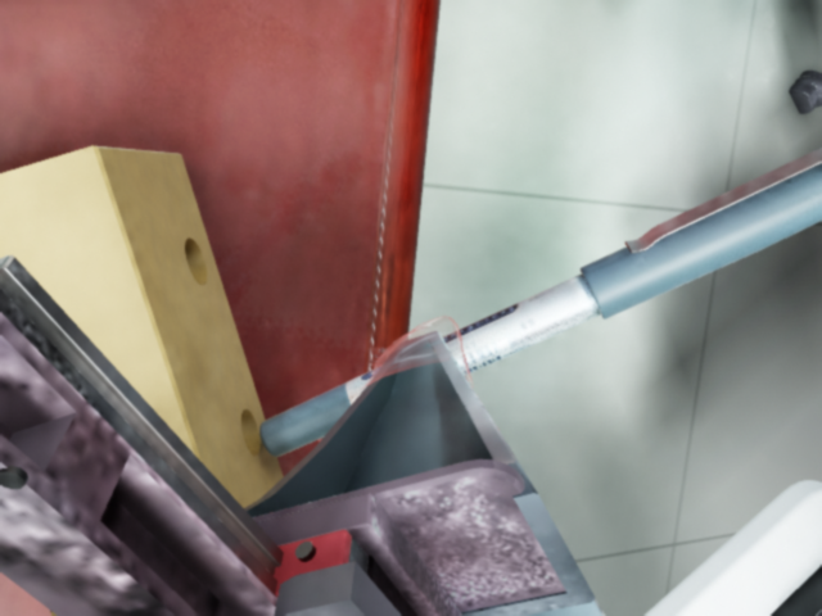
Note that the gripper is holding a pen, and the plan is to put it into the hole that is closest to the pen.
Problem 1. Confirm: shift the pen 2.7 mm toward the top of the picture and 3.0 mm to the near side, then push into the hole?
No. That move goes the wrong way. Swing the pen's tail end 9° toward the bottom of the picture and 5° to the far side, pivoting on its leading end. Shift the pen 2.7 mm toward the top of the picture and 3.0 mm to the far side. Then push it straight in.
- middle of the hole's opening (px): (250, 432)
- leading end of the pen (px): (268, 440)
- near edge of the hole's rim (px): (242, 434)
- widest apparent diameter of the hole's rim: 48 px
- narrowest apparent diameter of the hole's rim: 16 px
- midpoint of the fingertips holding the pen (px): (436, 358)
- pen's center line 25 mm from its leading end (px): (366, 395)
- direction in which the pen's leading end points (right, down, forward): [-0.89, 0.42, 0.17]
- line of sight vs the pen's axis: 67°
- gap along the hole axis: 4.5 mm
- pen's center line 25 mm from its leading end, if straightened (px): (374, 412)
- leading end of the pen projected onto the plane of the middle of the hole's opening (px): (249, 445)
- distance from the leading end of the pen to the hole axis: 4.0 mm
